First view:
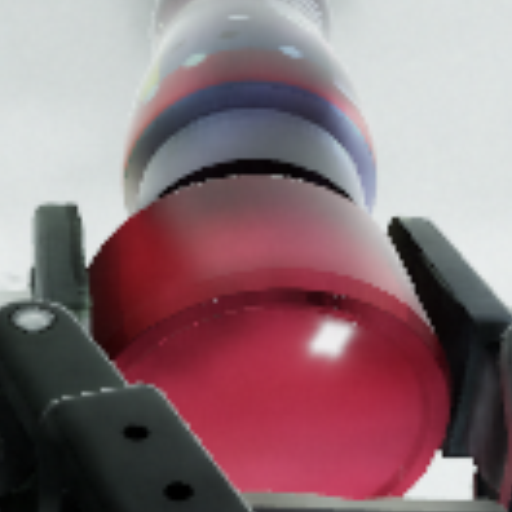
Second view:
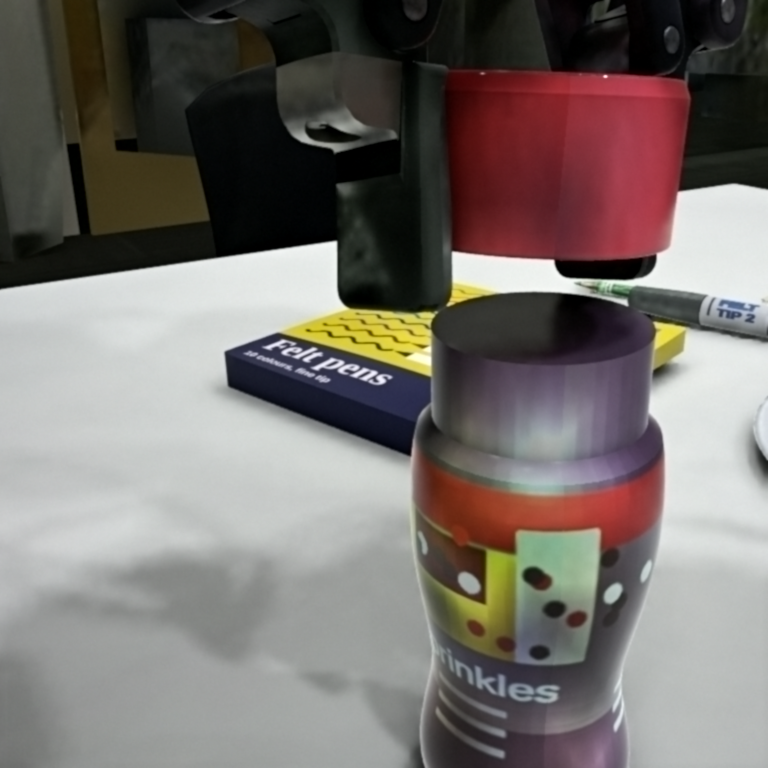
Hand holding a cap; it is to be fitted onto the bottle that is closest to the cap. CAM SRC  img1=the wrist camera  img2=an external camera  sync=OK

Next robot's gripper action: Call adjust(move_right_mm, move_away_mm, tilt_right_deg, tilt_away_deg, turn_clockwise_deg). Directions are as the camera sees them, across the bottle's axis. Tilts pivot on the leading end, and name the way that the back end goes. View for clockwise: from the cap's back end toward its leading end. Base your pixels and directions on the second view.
adjust(3.7, 1.0, -2, -5, 0)

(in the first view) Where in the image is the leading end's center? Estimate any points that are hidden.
(236, 311)

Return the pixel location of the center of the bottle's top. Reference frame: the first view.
(251, 262)

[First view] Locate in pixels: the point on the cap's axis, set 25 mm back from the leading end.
(259, 422)

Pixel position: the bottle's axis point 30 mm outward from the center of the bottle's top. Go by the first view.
(259, 380)

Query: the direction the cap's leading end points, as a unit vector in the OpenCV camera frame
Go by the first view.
[0.04, -0.50, 0.87]

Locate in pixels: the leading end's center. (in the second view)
(525, 236)

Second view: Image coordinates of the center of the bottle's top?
(541, 323)

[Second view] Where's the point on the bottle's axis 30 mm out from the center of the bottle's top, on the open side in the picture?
(549, 160)

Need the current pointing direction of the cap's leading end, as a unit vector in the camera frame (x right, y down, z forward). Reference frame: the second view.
[-0.03, 0.95, 0.30]

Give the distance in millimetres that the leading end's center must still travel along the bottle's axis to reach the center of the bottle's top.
16.7 mm

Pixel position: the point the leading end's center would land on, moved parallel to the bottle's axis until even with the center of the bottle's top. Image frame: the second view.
(522, 324)

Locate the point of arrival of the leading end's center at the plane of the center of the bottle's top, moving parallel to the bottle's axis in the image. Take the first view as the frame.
(234, 251)
